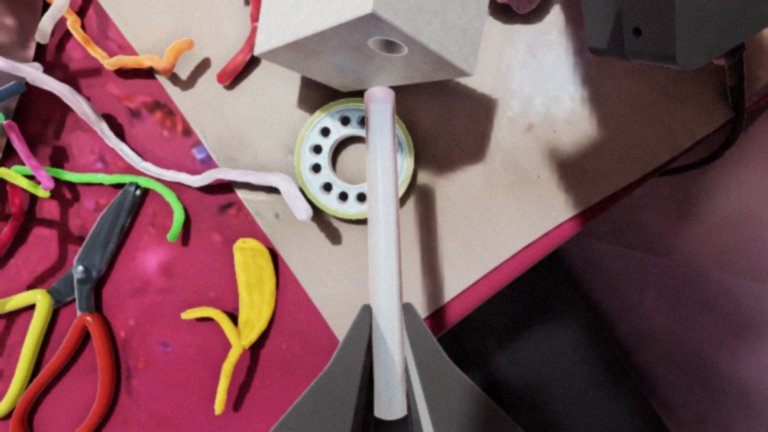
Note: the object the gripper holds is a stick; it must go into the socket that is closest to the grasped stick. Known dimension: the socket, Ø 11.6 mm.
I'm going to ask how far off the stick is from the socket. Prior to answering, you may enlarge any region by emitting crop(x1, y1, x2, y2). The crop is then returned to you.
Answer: crop(300, 0, 510, 210)
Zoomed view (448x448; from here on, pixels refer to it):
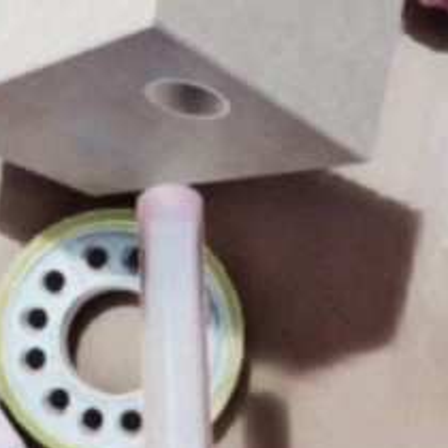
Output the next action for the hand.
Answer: Tilt the stick's rear end 12° to the left and 15° away from the viewer, pivoting on its leading end. Move the stick 4.3 mm toward the viewer. Then guide it straight in.
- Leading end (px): x=169, y=201
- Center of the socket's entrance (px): x=187, y=100
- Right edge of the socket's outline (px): x=226, y=108
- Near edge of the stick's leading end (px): x=171, y=184
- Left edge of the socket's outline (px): x=147, y=91
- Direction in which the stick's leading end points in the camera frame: [-0.03, -0.99, 0.16]
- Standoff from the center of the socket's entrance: 13.7 mm
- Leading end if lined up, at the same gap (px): x=169, y=194
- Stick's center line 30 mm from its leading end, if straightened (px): x=134, y=392
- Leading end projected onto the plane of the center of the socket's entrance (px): x=186, y=111
